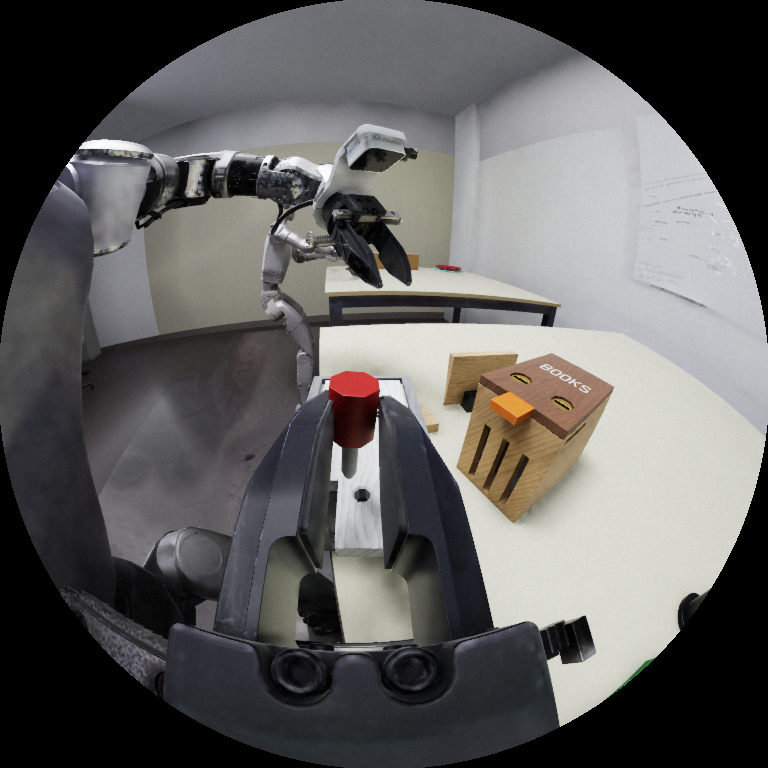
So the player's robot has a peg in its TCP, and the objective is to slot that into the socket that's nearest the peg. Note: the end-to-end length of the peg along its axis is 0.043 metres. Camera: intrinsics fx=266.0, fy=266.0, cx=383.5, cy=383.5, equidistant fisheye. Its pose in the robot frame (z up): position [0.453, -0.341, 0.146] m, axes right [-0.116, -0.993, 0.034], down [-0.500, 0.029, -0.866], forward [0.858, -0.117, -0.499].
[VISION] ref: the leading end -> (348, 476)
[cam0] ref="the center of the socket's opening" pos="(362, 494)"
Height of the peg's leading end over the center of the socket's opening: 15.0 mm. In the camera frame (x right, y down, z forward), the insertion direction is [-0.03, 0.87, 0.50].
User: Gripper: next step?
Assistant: Tilt the peg's top 4.9° left, pivoting on its leading end. Shift the peg 5.2 mm right and 1.9 mm away from the camera. Then slide it straight in.
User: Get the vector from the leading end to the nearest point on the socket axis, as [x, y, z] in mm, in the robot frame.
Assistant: [1.9, -5.1, 0.0]
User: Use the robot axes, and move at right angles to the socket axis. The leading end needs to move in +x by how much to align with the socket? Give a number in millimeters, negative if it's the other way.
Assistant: 1.9
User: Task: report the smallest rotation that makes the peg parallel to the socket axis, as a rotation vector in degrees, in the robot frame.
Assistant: [-5, 0, 0]
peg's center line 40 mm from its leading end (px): (353, 391)
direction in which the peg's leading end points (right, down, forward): [-0.12, 0.86, 0.49]
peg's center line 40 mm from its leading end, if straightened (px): (342, 390)
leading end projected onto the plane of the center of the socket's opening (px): (350, 498)
